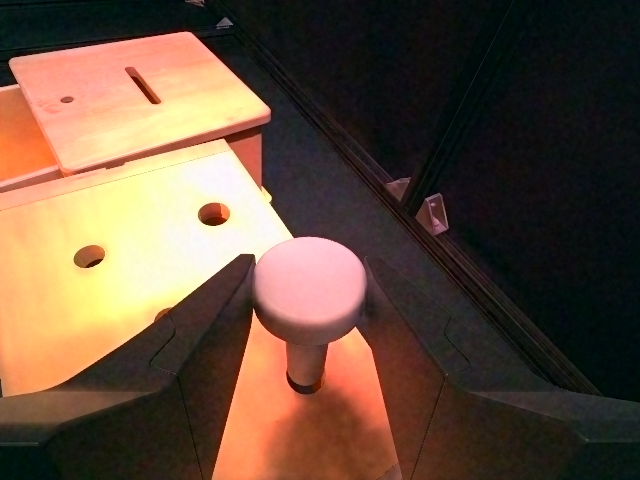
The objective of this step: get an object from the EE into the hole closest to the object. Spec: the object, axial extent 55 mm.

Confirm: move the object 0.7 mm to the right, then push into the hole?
Not yet. Tilt the object's upper end 7 degrees to the right and 7 degrees toward the viewer, pivoting on its lower end. Then make that move, and slide it straight in.

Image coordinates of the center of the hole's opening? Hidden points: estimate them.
(305, 373)

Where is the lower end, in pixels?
(305, 368)

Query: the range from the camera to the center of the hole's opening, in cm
15.1 cm

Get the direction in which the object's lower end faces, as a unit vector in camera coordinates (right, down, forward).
[-0.05, 0.73, 0.69]

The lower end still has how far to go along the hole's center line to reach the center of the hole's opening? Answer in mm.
7.2 mm

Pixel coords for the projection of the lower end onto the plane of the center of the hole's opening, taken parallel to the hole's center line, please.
(303, 373)

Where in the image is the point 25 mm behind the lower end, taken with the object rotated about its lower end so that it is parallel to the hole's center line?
(313, 344)
